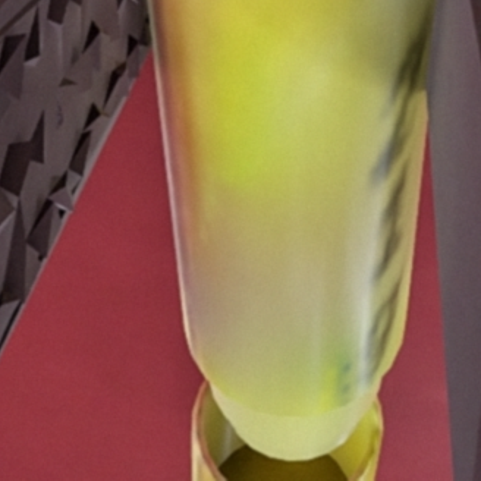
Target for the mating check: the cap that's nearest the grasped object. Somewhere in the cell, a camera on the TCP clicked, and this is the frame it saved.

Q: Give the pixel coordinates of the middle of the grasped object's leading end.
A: (295, 388)
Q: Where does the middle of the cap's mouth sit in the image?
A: (287, 420)
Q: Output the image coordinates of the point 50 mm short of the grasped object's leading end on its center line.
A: (295, 101)
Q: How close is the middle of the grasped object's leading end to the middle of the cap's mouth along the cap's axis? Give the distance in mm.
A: 11.3 mm
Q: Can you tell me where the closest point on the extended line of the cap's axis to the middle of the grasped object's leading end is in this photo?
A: (292, 371)
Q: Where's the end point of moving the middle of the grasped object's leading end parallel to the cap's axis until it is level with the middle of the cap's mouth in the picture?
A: (291, 437)
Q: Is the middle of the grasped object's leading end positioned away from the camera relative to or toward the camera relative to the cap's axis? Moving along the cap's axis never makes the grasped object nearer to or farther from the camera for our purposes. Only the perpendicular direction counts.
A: toward
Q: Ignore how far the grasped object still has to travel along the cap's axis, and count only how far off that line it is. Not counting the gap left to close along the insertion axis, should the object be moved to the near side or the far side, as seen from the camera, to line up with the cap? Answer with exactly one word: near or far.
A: far
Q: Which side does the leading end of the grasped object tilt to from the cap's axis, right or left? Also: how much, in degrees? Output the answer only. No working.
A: right, 3°
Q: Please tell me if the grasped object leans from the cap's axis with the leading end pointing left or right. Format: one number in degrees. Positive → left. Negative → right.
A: -3
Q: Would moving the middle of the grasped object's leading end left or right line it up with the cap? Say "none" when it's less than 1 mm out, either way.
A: none
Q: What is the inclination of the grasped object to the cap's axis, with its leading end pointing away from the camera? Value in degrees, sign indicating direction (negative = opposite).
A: 1
